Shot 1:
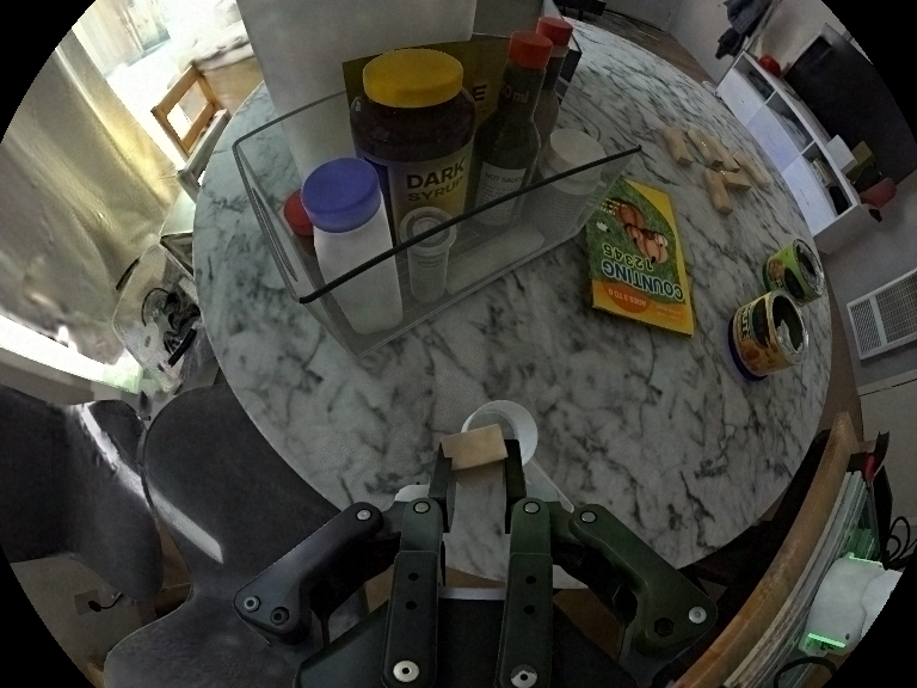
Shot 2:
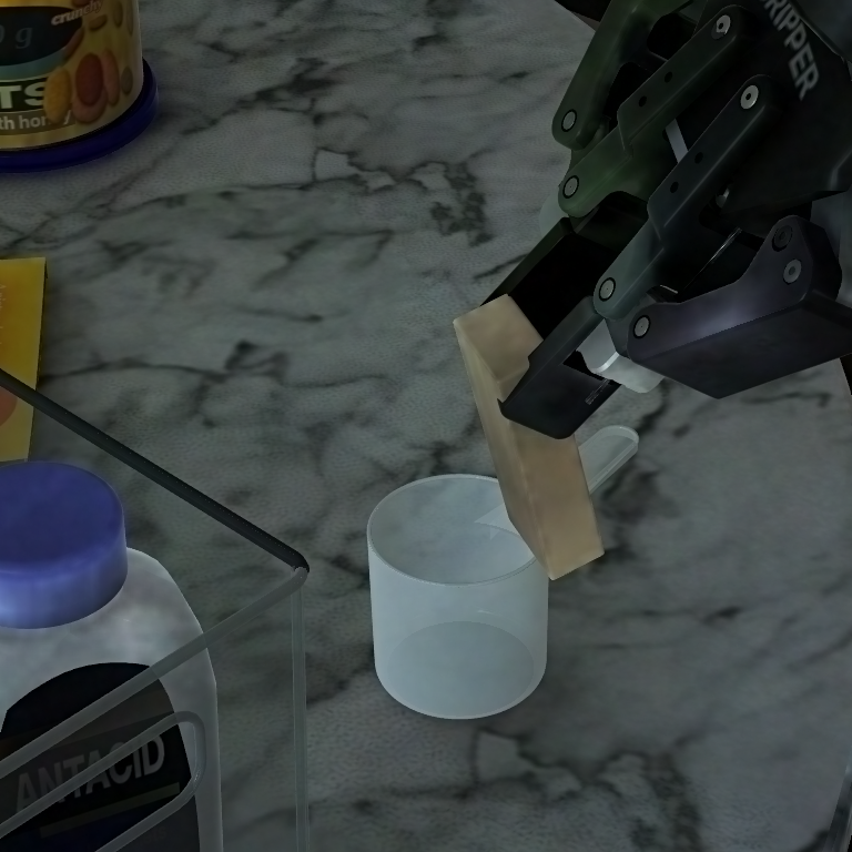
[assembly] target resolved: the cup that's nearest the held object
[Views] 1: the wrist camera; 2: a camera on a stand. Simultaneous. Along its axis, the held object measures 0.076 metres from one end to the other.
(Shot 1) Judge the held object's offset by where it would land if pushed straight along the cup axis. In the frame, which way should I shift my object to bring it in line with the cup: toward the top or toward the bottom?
top
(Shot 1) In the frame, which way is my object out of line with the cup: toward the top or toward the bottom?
bottom
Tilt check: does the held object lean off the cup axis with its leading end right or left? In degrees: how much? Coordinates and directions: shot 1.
right, 10.1°
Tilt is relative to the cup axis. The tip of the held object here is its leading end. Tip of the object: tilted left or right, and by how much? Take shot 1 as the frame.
Right by 10.1°
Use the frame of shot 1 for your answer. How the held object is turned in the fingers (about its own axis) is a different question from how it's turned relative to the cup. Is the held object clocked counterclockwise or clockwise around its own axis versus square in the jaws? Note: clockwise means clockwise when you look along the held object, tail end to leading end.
counterclockwise
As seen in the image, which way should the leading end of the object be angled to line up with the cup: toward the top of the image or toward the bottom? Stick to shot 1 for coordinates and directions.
top
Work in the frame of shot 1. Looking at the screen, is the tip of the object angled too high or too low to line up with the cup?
Too low
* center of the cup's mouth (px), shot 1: (502, 436)
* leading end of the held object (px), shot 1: (480, 472)
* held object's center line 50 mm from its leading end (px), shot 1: (476, 458)
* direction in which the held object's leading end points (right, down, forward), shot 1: [0.09, 0.48, 0.87]
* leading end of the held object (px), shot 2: (556, 536)
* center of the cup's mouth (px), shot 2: (458, 528)
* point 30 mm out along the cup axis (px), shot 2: (456, 433)
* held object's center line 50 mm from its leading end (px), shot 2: (522, 408)
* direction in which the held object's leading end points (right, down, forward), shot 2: [0.20, 0.65, 0.74]
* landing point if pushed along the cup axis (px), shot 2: (556, 551)
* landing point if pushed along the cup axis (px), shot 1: (479, 472)
